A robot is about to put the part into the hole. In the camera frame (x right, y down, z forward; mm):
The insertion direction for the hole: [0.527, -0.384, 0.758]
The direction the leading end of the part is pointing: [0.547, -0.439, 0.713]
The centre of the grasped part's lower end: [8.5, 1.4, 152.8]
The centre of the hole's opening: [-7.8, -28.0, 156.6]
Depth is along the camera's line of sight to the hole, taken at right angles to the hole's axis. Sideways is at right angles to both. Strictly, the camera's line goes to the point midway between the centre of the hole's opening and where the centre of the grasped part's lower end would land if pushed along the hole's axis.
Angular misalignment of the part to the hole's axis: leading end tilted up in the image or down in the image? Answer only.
Up
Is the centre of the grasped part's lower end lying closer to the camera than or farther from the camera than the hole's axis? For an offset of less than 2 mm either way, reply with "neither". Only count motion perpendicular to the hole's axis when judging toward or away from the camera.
Closer
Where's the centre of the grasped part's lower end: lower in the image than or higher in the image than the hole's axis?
Lower
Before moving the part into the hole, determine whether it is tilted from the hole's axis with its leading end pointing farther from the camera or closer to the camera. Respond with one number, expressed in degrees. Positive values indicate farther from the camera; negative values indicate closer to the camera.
-4
